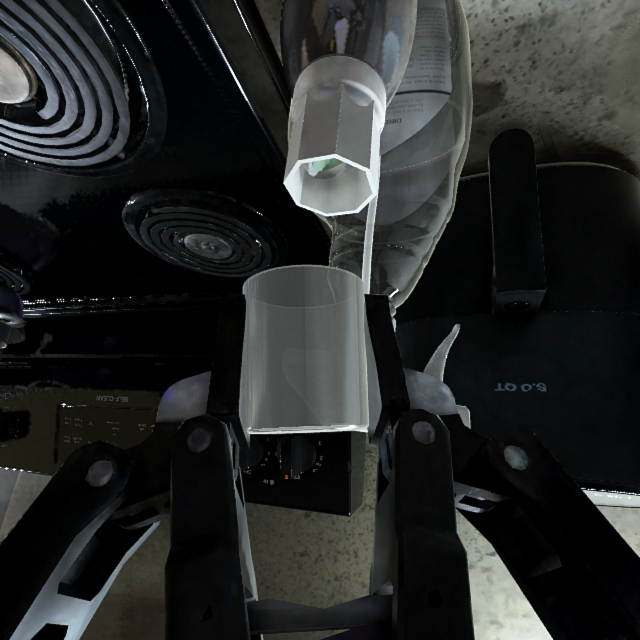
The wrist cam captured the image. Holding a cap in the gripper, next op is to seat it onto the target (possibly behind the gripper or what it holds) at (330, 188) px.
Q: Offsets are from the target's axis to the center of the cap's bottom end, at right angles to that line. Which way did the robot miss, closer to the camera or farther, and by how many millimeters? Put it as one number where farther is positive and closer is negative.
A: +4.1 mm
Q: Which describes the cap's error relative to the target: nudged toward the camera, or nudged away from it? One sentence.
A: It's nudged away from the camera.
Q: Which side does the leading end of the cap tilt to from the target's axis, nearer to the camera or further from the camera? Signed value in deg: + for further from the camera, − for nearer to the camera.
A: -4
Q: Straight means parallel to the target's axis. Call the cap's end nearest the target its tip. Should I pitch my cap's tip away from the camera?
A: Yes.
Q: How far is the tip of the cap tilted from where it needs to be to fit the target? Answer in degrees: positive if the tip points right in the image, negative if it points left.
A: -8°
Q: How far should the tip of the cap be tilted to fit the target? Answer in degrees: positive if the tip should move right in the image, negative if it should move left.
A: +8°
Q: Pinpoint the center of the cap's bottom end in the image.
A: [303, 289]
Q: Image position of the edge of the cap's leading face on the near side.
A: [305, 264]
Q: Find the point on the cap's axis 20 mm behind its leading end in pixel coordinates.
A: [305, 355]
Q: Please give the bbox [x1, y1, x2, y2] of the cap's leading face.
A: [243, 264, 363, 308]
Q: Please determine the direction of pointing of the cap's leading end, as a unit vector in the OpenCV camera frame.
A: [-0.04, -0.96, 0.28]
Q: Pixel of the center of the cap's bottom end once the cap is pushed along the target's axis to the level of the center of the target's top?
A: [314, 194]
